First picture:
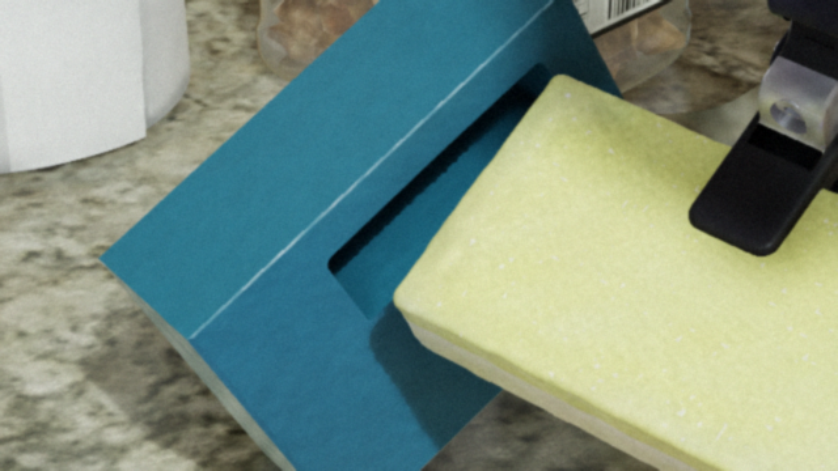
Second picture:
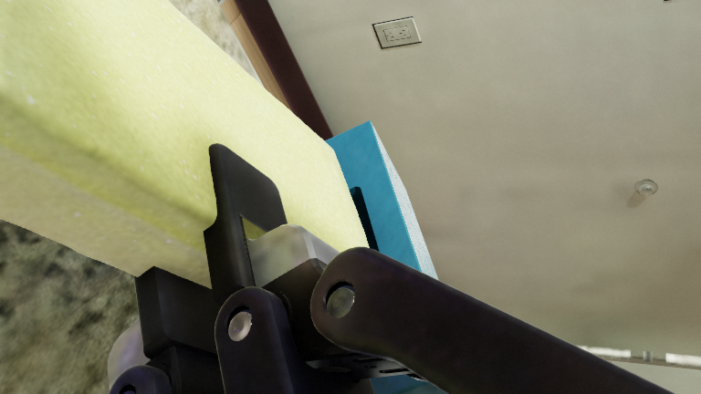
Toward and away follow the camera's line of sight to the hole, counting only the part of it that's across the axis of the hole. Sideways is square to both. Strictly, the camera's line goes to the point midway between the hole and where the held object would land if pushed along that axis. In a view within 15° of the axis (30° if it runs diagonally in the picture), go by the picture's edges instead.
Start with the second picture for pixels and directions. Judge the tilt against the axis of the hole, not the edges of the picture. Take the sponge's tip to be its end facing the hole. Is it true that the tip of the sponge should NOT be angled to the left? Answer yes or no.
no
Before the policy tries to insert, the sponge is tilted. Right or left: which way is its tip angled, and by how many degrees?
Right, 13 degrees
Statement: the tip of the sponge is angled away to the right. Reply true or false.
true
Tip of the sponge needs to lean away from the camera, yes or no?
No
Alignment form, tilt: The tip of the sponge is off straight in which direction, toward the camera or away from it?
The tip is off straight by 9° away from the camera.
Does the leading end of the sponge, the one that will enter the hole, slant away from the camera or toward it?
away
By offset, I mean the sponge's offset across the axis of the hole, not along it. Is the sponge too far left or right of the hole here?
right
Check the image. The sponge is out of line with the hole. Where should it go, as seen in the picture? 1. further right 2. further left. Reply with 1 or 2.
2
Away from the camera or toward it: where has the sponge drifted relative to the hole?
Toward it
